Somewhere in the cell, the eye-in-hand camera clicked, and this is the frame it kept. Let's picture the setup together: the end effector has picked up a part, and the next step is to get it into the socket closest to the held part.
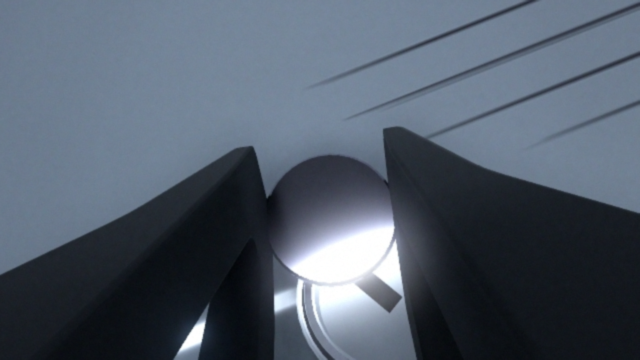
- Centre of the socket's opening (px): (386,291)
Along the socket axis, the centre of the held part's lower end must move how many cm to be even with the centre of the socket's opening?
Can't tell exactly when looking along the axis: probably 0.00 to 0.80 cm. A look from the side would help.
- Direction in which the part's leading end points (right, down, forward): [0.11, 0.28, 0.95]
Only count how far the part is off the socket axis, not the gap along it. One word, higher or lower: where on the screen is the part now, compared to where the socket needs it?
higher
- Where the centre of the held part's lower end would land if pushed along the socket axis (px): (334,228)
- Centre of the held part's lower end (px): (331,221)
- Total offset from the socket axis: 1.28 cm
